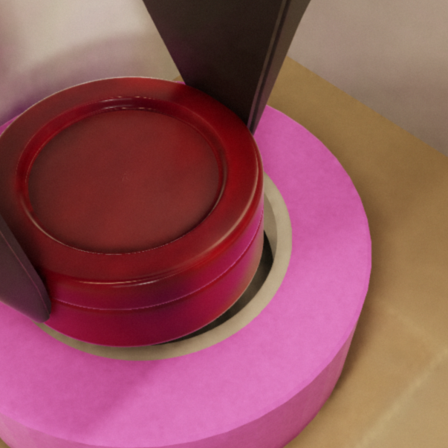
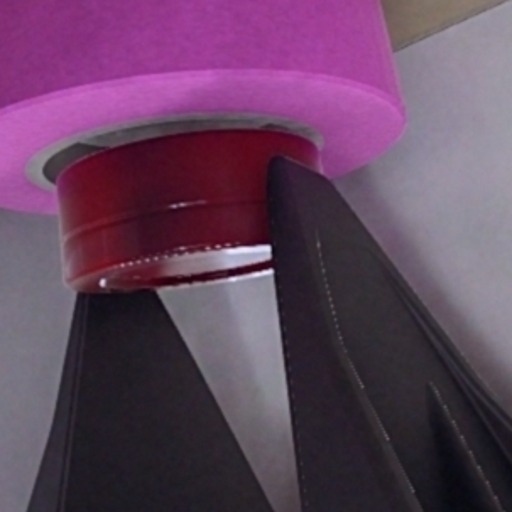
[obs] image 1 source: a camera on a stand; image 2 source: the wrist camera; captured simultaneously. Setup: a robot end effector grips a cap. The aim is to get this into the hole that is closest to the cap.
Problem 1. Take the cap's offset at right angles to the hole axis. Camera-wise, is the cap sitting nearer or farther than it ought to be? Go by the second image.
nearer

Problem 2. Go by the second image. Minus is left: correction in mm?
-2.0 mm
